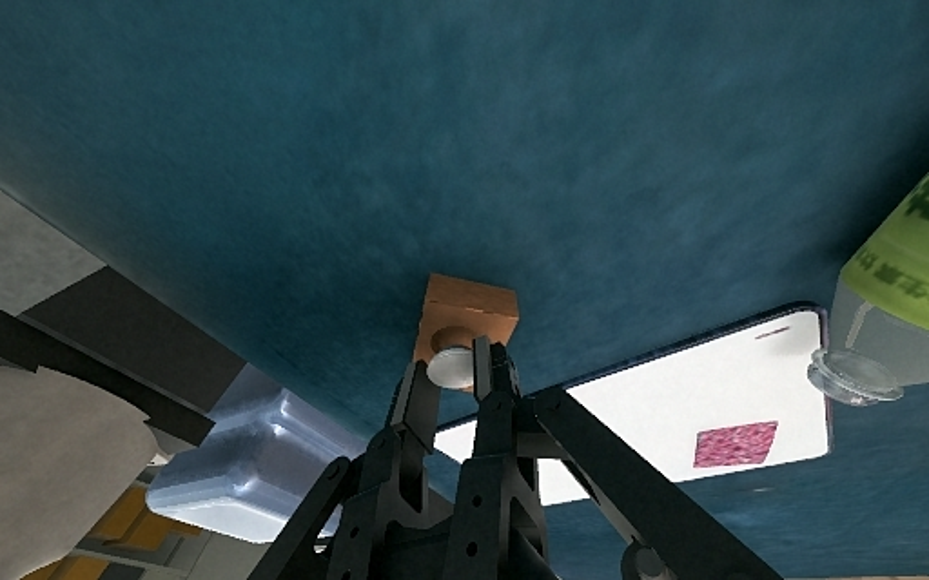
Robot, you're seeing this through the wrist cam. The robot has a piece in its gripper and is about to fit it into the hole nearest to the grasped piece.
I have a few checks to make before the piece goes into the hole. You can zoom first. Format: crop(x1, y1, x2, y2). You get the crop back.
crop(360, 270, 550, 460)
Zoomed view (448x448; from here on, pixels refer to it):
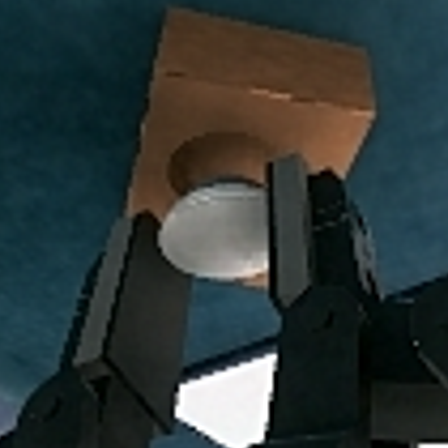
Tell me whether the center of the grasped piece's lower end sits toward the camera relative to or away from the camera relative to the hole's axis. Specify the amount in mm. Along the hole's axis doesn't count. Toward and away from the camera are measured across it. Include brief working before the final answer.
Leading end at (227, 204), hole at (229, 176)
Gap along the axis ≈ 15.0 mm
Pushed straight in, it lands at (231, 152)
Its miss has a component of 23.7 px toward the camera
Scale that way ≈ 2.9 px/mm
Offset = 23.7 / 2.9 = 8.2 mm
=> toward, 8.2 mm
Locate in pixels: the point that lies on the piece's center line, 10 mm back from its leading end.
(229, 245)
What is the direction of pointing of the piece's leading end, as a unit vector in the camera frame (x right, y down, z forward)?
[-0.08, -0.64, 0.76]
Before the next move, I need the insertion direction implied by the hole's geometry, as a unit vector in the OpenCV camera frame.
[0.04, -0.62, 0.78]
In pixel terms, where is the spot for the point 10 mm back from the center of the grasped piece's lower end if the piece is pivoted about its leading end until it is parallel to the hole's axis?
(223, 244)
